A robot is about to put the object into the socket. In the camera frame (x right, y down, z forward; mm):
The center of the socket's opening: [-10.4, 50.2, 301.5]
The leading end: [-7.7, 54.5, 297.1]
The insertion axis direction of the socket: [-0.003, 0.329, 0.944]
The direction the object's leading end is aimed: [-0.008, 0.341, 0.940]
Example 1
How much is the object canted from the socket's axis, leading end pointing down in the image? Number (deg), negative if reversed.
1
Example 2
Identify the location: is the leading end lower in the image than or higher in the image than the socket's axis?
lower
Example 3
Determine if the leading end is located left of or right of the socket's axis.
right
